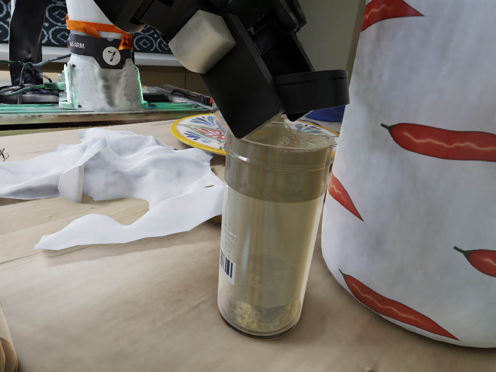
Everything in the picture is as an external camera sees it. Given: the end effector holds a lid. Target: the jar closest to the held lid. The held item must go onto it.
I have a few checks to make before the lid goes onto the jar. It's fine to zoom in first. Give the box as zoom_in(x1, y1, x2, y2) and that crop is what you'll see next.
zoom_in(180, 20, 390, 230)
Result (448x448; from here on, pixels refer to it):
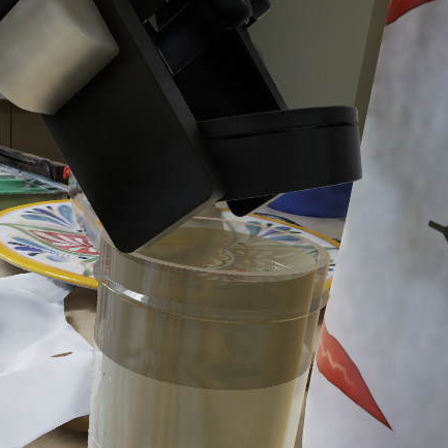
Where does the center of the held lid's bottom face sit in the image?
[229, 195]
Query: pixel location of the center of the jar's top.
[214, 241]
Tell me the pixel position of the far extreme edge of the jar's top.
[218, 218]
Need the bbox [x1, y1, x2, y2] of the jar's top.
[101, 215, 329, 275]
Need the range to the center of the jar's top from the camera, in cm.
13.5 cm
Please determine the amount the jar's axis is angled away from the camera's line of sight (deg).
76.7°
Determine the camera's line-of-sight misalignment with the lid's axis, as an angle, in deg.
88.1°
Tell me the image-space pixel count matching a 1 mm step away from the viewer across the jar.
1.2
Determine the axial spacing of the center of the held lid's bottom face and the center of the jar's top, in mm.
8.6 mm
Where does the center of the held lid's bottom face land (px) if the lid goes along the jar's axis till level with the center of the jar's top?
[224, 237]
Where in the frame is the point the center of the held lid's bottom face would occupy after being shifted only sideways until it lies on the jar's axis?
[220, 198]
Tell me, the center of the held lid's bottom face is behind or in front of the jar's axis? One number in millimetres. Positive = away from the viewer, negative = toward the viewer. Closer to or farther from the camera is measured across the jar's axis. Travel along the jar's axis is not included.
+3.9
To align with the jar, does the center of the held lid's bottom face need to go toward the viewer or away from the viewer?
toward
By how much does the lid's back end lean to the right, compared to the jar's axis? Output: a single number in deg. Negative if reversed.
-13.3
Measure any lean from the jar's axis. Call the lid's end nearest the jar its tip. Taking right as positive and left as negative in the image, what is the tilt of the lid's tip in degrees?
13.3°
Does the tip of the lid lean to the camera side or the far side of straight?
It leans to the camera side, by 7.6°.
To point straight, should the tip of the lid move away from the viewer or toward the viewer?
away
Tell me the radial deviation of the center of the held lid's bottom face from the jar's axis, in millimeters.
4.3 mm
